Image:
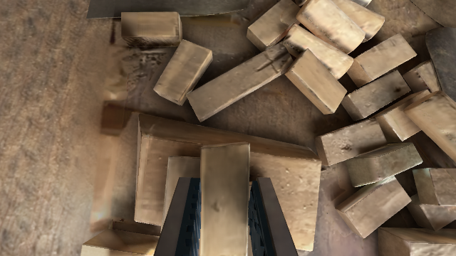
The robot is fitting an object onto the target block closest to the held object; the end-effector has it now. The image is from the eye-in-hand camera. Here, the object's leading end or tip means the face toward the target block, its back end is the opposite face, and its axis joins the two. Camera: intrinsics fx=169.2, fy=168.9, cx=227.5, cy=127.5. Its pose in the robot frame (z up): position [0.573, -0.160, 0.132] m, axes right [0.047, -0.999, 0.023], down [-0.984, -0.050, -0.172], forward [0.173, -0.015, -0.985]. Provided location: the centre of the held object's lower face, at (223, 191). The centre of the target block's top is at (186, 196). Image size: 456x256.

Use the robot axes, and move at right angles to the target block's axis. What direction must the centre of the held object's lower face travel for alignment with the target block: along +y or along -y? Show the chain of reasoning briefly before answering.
Move right ≈ -20.9 mm, along [0.05, -1.00, 0.00]
Move toward the bottom of the picture ≈ 3.6 mm, along [-1.00, -0.05, 0.00]
y: -20.9 × -1.0 + 3.6 × -0.05 = 20.7 mm
Answer: +y

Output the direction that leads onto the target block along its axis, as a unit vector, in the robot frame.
[0.00, 0.00, -1.00]

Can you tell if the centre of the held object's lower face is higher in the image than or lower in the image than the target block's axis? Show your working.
Leading end at (223, 191), target block at (186, 196)
Gap along the axis ≈ 5.6 mm
Pushed straight on, it lands at (223, 189)
Its miss has a component of 6.7 px toward the top of the picture
Scale that way ≈ 1.88 px/mm
Offset = 6.7 / 1.88 = 3.6 mm
Answer: higher

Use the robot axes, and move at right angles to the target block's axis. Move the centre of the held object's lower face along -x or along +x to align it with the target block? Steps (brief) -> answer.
Move right ≈ -20.9 mm, along [0.05, -1.00, 0.00]
Move toward the bottom of the picture ≈ 3.6 mm, along [-1.00, -0.05, 0.00]
x: -20.9 × 0.05 + 3.6 × -1.0 = -4.6 mm
Answer: -x

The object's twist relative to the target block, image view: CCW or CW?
CCW

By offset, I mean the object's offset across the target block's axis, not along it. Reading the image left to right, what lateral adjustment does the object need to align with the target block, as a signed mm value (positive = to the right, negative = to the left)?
-20.9 mm

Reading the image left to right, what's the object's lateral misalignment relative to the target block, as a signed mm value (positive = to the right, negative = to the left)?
+20.9 mm

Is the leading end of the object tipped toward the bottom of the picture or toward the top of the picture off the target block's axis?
up

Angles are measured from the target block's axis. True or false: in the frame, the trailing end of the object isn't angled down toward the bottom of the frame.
False

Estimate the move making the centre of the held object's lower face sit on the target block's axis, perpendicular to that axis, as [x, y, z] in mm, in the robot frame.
[-4.5, 20.7, 0.0]
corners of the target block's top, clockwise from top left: (167, 155), (211, 157), (205, 241), (158, 239)
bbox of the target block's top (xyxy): [158, 155, 211, 241]
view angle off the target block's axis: 17°
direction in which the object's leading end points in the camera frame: [-0.04, 0.02, 1.00]
